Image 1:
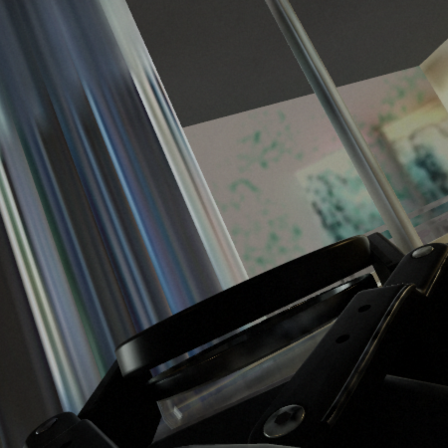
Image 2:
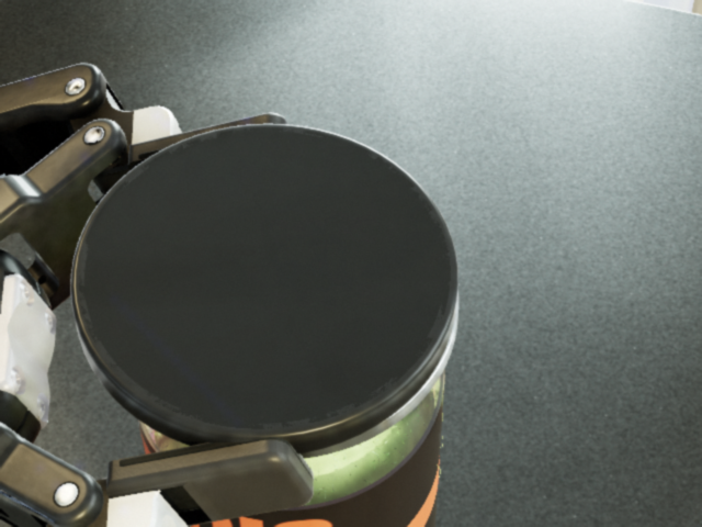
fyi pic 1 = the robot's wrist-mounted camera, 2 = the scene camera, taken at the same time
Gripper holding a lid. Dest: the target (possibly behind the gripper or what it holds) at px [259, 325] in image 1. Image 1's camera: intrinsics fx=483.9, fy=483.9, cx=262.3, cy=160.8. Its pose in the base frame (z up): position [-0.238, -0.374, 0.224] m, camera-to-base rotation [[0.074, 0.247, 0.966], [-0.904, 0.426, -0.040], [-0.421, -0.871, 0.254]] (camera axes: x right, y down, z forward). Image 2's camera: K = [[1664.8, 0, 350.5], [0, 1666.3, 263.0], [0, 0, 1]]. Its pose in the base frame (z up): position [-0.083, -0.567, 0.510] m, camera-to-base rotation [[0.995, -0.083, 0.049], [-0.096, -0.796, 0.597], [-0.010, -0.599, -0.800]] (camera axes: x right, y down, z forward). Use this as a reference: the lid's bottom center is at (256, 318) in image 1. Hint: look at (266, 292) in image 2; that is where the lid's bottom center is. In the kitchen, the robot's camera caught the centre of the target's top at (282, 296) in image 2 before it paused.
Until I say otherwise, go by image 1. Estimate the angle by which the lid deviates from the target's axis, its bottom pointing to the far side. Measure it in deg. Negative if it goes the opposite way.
-1
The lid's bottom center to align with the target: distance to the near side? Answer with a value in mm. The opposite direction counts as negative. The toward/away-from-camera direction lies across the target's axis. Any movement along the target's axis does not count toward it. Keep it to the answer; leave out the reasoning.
-3.5
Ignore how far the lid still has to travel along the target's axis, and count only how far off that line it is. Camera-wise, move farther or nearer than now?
Farther
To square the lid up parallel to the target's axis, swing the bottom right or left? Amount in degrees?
Right, 1°
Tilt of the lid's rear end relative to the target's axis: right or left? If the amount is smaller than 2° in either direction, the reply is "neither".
neither
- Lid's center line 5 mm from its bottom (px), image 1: (250, 302)
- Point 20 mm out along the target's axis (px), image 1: (233, 266)
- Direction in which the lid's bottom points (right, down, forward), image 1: [0.41, 0.87, -0.27]
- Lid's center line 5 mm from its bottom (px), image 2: (265, 279)
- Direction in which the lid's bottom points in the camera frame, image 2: [-0.01, 0.59, 0.81]
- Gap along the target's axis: 2.5 mm
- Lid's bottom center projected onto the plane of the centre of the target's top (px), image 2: (266, 299)
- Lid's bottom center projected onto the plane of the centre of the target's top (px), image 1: (260, 326)
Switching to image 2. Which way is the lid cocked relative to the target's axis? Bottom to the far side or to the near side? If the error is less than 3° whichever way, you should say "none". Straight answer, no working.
none
